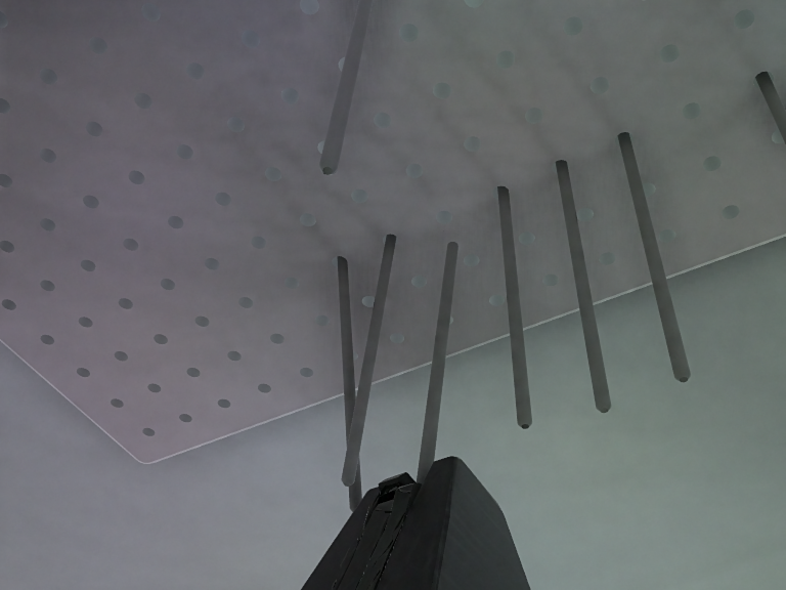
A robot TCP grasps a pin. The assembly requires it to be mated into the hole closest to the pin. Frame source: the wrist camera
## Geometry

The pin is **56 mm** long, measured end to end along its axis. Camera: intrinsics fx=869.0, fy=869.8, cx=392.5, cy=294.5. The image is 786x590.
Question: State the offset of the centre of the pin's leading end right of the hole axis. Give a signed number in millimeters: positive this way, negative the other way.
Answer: 2
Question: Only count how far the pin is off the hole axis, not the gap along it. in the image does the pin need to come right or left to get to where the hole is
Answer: left
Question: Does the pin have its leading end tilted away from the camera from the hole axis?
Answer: yes
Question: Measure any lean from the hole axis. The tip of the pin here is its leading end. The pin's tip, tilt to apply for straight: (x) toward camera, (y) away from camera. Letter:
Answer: x
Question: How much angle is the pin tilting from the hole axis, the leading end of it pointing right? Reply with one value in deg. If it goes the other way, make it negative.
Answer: 3
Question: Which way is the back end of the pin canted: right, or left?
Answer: It's canted left.
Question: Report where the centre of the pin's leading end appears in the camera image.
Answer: (453, 244)
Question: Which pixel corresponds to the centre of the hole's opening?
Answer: (444, 217)
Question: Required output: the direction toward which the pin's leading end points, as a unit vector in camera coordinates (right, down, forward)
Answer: [0.12, -0.60, 0.79]
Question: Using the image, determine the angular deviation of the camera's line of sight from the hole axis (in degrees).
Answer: 36°
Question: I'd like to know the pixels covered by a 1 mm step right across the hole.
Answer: 6.3
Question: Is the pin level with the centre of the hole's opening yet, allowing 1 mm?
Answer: no
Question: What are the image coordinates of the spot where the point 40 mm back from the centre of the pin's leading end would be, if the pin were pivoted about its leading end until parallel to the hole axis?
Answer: (446, 453)
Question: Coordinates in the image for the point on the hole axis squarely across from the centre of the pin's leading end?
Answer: (443, 243)
